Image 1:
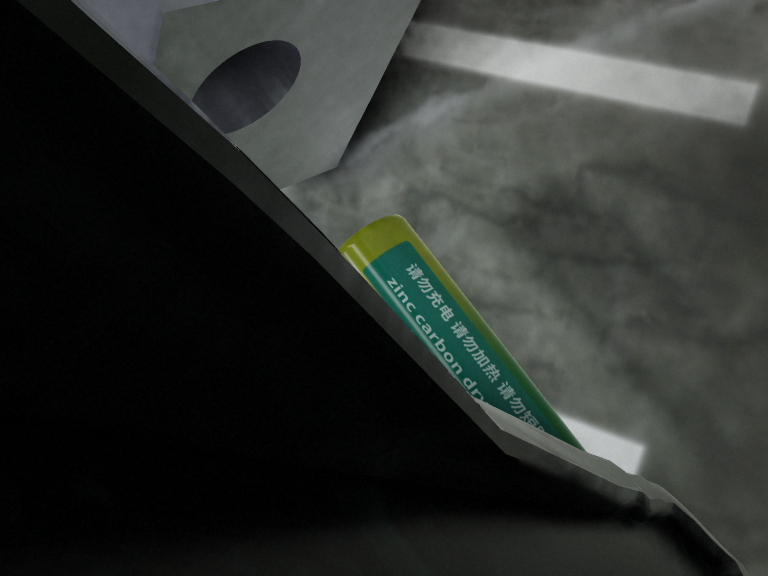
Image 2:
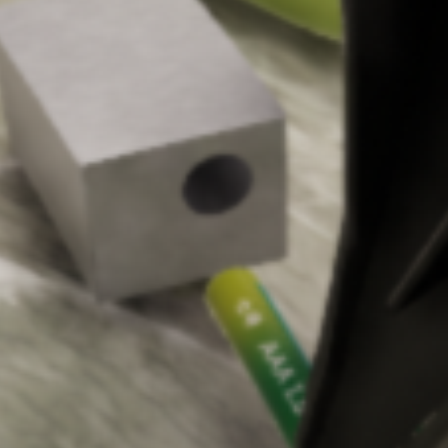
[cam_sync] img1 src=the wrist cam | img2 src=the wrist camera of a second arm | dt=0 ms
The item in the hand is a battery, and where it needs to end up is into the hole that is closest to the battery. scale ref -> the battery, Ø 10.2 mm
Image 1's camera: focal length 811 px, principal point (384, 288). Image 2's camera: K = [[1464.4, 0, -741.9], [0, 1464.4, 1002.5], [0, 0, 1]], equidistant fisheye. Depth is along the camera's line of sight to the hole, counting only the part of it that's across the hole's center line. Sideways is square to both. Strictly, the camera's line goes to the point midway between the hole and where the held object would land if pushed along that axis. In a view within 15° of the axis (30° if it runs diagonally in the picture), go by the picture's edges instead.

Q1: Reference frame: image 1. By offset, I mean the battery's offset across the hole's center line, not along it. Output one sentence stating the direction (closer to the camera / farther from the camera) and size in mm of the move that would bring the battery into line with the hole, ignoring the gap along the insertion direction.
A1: Move it 8 mm closer to the camera.

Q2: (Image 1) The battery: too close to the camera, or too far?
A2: Too far

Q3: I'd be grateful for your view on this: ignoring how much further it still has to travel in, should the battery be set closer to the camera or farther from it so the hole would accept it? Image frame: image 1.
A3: closer

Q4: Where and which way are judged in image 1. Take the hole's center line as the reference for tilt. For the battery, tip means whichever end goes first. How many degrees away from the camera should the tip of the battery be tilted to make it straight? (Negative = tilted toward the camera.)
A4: -2°

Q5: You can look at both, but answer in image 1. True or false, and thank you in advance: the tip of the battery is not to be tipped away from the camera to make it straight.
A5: True
